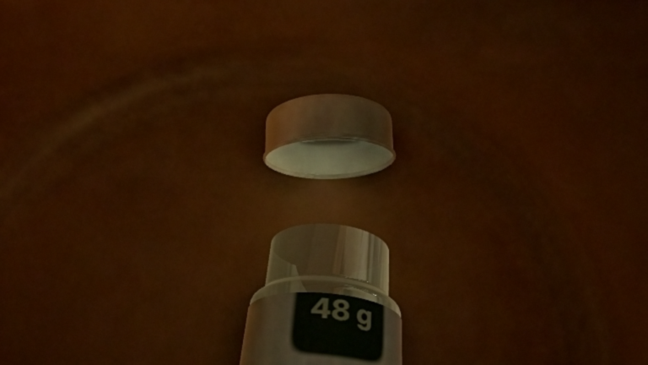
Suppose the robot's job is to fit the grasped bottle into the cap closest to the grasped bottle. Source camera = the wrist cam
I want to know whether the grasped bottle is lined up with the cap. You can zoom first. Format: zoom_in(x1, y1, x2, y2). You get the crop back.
zoom_in(130, 35, 460, 365)
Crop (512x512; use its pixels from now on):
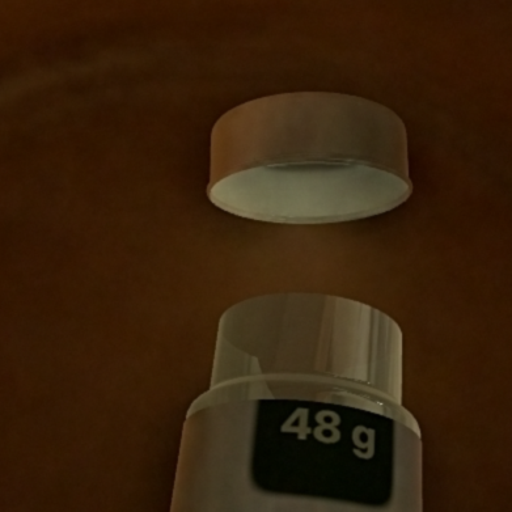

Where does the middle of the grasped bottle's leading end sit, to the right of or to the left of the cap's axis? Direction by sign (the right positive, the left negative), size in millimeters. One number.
-0.3

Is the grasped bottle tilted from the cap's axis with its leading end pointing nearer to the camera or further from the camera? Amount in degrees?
16 degrees further

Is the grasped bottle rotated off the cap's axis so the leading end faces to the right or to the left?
Right

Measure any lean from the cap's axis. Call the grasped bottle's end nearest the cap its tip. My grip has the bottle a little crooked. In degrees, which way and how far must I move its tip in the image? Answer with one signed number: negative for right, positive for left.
5°

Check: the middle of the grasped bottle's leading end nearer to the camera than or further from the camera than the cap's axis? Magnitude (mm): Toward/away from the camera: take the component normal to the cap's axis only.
5.8 mm further

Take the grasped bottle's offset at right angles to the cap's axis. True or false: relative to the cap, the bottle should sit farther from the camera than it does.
False
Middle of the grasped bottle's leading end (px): (310, 334)
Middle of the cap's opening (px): (309, 194)
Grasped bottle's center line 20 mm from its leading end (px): (302, 434)
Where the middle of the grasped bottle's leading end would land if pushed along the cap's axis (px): (307, 203)
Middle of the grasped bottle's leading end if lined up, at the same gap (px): (311, 329)
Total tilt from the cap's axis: 17 degrees
